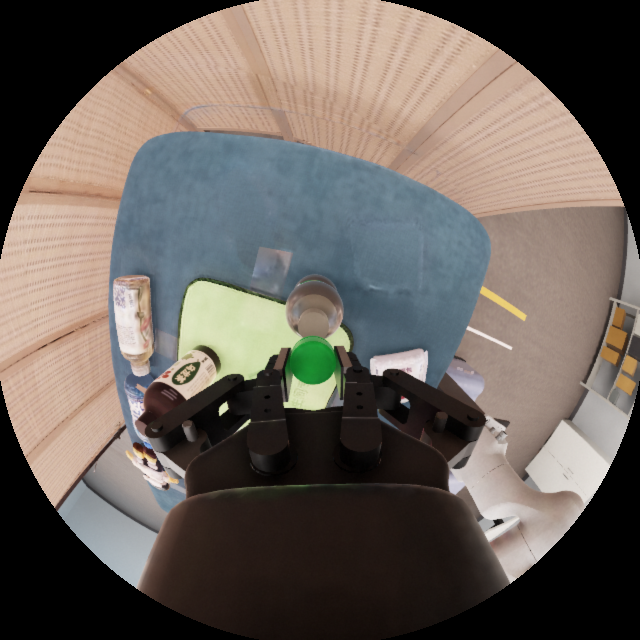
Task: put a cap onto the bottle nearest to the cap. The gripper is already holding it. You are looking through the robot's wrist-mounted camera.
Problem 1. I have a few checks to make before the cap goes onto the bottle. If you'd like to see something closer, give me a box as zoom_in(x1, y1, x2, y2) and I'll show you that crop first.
zoom_in(270, 260, 390, 380)
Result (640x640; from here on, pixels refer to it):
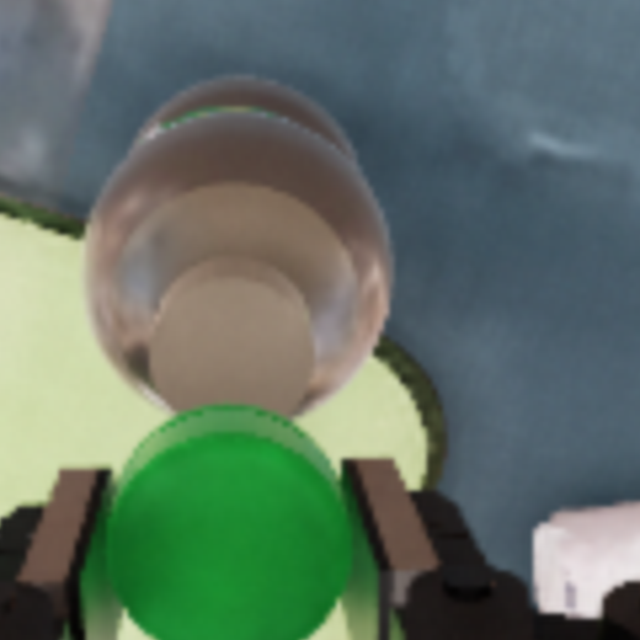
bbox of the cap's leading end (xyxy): [114, 402, 343, 619]
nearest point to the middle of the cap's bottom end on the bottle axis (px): [227, 434]
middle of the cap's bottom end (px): [228, 514]
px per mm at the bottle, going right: 6.5
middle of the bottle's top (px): [231, 359]
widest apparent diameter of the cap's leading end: 230 px
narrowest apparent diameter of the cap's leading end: 217 px

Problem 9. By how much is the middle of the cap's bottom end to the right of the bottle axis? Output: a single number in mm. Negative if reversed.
+0.6
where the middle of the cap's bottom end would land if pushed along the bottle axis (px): [232, 429]

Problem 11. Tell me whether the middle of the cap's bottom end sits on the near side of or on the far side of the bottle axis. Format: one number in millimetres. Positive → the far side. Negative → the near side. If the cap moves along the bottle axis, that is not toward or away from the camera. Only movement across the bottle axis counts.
+11.5
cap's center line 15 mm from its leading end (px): [229, 550]

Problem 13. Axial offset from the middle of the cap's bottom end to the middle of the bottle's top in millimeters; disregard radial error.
Unclear from this far: probably 16 to 35 mm. A closer look would settle it.
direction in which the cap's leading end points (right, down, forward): [-0.03, -0.13, 0.99]

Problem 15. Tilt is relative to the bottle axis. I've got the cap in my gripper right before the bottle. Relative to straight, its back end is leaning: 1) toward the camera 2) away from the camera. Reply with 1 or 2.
1

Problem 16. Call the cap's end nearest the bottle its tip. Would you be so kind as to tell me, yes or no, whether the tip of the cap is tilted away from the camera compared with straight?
Yes
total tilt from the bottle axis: 9 degrees
